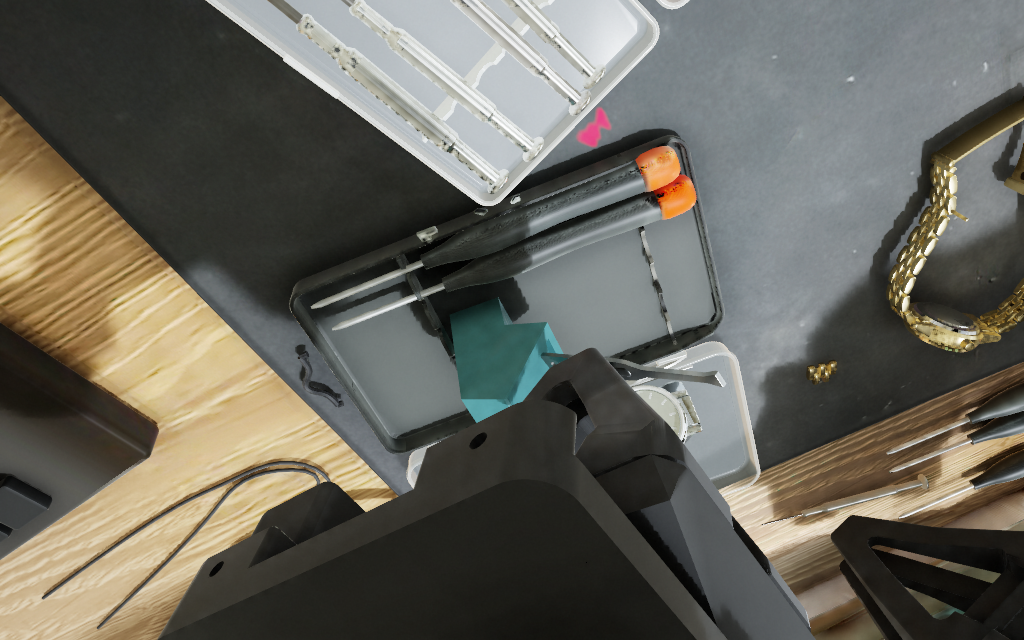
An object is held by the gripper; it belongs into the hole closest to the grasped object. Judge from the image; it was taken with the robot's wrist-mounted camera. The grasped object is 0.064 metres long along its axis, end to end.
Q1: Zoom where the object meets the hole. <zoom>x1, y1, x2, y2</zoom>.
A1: <zoom>500, 310, 600, 410</zoom>
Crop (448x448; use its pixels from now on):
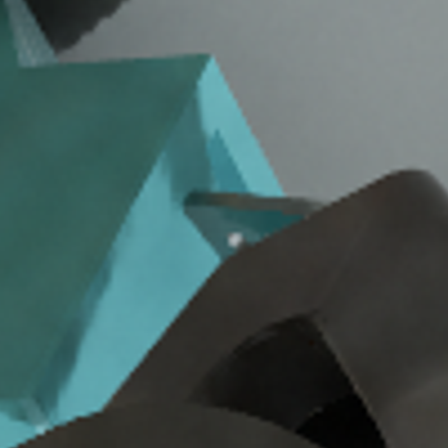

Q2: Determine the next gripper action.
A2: Swing the object's rear end 4° up in the image and 24° away from the camera, pivoting on its leading end. Shift the object 2.8 mm up in the image and 5.5 mm away from the camera. Then guide it straight in.

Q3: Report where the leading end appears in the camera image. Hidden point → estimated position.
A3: [209, 234]

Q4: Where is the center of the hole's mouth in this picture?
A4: [233, 190]

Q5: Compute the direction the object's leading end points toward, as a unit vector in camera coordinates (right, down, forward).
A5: [-0.52, -0.01, 0.85]

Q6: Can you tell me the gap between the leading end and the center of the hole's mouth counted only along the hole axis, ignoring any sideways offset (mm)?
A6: 1.4 mm

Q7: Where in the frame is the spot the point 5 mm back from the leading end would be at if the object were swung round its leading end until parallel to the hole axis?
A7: [278, 232]

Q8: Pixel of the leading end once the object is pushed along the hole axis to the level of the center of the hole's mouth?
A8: [190, 235]
